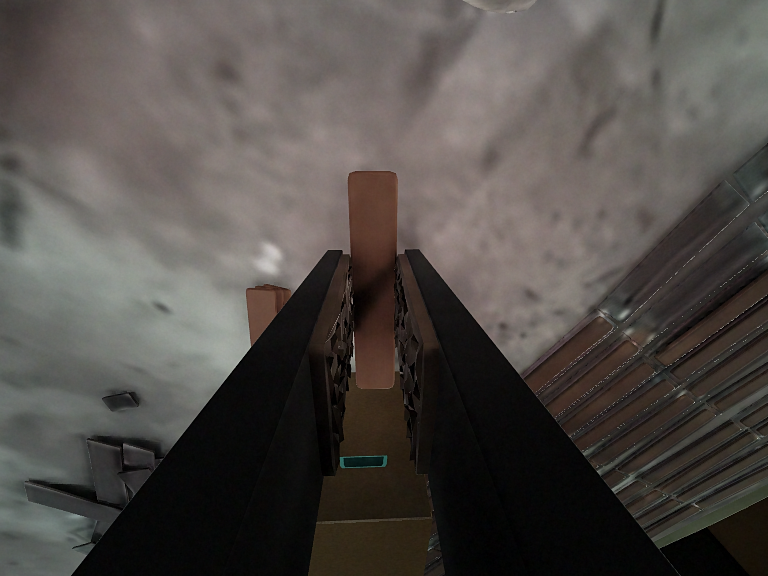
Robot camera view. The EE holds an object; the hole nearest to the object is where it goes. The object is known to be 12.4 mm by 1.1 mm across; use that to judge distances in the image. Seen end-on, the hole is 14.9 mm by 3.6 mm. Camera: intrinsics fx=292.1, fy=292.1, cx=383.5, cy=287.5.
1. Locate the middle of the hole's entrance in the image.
(363, 461)

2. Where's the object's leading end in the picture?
(375, 388)

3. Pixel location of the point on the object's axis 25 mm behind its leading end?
(374, 320)

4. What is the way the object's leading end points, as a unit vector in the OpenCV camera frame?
[0.00, 0.93, 0.37]

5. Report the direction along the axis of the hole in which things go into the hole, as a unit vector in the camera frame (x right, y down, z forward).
[-0.02, 0.90, 0.43]

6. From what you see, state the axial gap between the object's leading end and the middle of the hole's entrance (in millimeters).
33.0

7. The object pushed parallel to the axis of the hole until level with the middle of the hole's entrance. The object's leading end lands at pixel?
(374, 455)

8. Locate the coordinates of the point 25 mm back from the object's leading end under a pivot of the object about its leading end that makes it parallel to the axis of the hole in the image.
(375, 323)

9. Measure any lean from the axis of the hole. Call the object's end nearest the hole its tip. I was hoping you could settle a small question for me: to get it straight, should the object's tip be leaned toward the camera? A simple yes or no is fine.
No

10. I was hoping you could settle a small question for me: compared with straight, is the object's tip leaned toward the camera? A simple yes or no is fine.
Yes

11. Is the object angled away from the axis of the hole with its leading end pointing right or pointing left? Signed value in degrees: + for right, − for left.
0.9

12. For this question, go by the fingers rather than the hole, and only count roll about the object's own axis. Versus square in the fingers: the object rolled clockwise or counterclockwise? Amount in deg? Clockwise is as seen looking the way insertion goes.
1.4° clockwise

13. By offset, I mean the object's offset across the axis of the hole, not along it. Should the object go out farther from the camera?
No

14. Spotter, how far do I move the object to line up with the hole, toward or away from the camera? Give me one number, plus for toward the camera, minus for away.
+2.2 mm
